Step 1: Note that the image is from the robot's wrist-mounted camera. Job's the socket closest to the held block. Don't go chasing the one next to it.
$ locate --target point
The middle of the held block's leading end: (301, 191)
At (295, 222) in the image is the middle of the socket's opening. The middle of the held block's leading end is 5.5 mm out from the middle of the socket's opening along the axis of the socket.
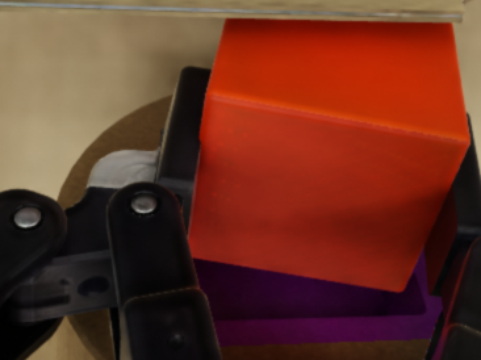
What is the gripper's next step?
Swing the held block's rear end 3 degrees away from the viewer, pivoting on its leading end. Roll it 12 degrees anticlockwise, as seen from its rear end. Shift the held block 5 mm toward the viewer. Then push it straight in.

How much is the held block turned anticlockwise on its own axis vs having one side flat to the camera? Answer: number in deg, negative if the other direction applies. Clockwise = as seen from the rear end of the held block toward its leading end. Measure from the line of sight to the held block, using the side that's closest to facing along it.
7
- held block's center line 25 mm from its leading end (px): (320, 119)
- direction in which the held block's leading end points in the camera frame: [-0.19, 0.78, 0.60]
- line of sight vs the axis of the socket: 44 degrees
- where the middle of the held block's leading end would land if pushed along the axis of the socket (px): (297, 206)
